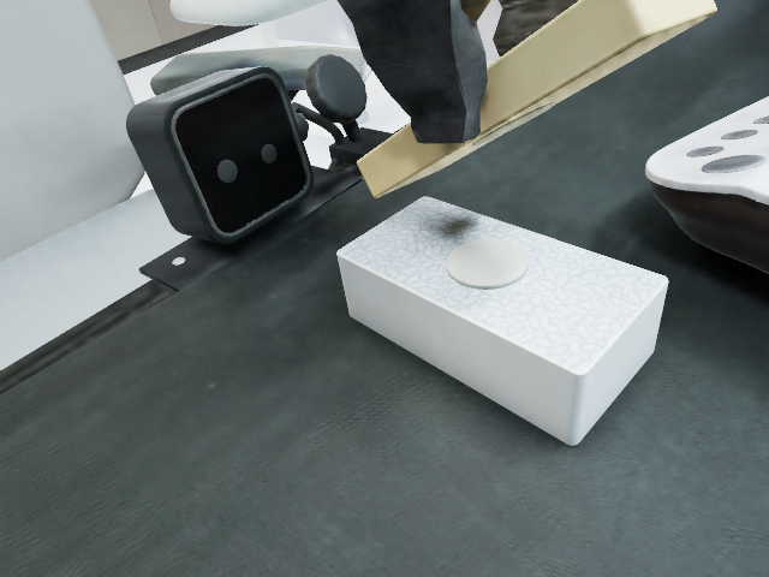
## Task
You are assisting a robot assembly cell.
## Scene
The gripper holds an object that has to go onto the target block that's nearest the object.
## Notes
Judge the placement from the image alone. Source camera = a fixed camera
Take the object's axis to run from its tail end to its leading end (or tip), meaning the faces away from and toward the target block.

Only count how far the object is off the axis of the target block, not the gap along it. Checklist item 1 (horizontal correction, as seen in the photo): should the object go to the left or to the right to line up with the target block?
Left

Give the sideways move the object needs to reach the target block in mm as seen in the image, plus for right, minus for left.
-6 mm

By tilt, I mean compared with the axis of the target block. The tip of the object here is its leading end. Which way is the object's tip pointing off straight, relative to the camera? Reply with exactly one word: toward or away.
toward

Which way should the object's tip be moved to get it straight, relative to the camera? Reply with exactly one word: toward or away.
away

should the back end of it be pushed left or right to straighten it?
right

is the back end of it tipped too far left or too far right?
left

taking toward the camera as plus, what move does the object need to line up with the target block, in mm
+5 mm
